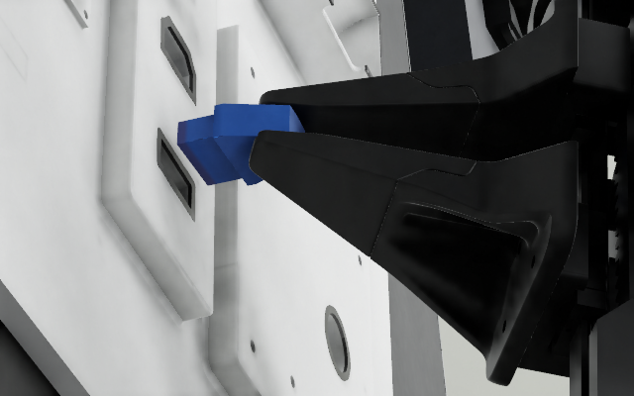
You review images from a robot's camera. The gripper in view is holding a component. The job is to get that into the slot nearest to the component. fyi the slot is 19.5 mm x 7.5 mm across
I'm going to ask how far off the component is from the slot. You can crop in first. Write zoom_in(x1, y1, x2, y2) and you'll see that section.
zoom_in(100, 20, 300, 220)
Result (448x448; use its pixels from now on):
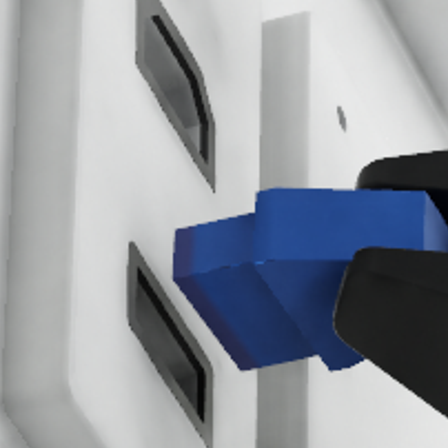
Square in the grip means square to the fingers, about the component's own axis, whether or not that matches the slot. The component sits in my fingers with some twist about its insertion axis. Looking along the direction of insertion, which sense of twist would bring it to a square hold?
Clockwise
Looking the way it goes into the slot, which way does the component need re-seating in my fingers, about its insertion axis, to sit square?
Clockwise
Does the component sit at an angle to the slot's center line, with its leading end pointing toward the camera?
no
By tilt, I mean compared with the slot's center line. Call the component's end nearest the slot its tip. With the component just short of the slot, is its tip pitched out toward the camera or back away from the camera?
Back away from the camera
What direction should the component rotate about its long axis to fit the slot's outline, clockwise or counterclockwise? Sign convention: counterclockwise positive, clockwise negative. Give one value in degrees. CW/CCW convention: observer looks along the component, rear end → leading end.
-4
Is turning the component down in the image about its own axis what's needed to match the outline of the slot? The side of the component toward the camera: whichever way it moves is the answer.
no
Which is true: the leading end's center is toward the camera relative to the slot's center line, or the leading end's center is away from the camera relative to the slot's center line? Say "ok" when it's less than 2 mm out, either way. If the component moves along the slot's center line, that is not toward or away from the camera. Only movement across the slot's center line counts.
ok
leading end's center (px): (208, 301)
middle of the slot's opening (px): (170, 345)
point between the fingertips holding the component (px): (342, 259)
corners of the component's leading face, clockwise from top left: (174, 228), (243, 323), (241, 372), (171, 278)
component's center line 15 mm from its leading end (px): (339, 273)
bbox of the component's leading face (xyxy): [171, 228, 243, 372]
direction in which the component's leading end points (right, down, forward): [-0.93, 0.19, 0.30]
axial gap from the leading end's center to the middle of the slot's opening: 5.0 mm
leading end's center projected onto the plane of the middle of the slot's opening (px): (164, 312)
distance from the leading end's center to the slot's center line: 3.7 mm
